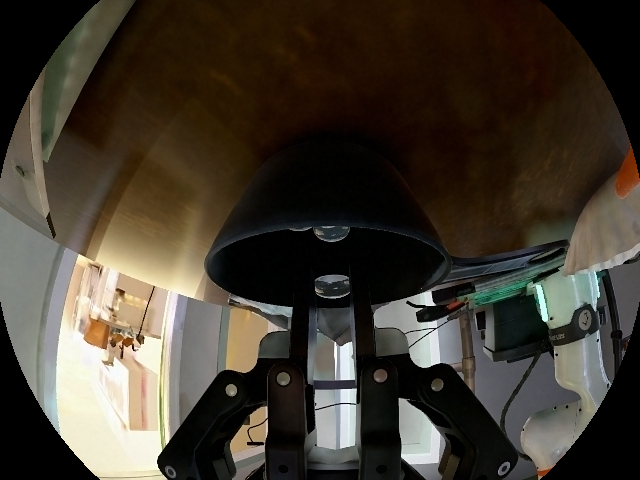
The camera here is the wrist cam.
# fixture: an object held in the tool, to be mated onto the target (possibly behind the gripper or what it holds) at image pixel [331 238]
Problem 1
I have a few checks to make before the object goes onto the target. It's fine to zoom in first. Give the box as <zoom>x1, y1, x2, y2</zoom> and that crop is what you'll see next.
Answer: <zoom>260, 210, 370, 320</zoom>
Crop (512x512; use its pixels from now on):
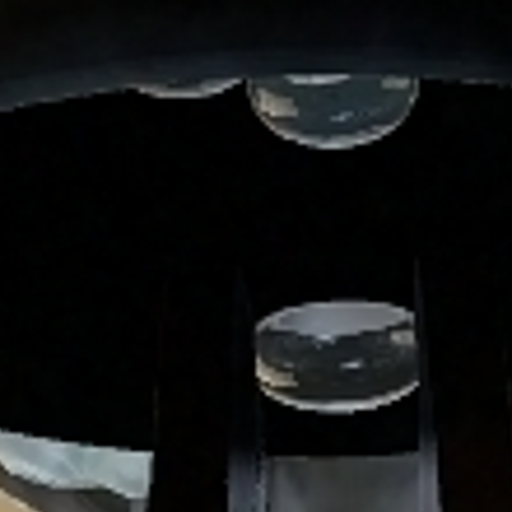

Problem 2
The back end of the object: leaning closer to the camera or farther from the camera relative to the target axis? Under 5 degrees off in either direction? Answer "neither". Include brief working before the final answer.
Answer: If it were straight, the object would be seen about 72° from end-on
It's seen about 75° from end-on
Its back end leans 75 - 72 = 3° farther from the camera, so its leading end points closer to the camera
So: neither

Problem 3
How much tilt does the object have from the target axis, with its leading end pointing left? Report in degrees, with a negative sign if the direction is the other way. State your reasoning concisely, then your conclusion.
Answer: Leading end at [338, 319]
10 mm back along its center line: [341, 417]
If it were straight, that would be at [339, 416]
The difference has a component of 2.3 px right
At about 10.26 px/mm, that's 2.3 / 10.26 = 0.2 mm
Its back end leans asin(0.2 / 10) = 1° that way, so its leading end points left
So: 1

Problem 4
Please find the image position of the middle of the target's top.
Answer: [334, 130]

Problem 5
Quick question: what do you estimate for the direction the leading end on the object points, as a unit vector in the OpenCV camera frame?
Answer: [-0.02, -0.91, 0.42]

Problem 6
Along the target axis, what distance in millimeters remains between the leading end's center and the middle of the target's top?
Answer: 21.7 mm

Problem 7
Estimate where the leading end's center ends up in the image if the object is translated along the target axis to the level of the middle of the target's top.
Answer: [334, 129]

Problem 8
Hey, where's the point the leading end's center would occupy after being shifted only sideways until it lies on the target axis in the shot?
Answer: [338, 320]
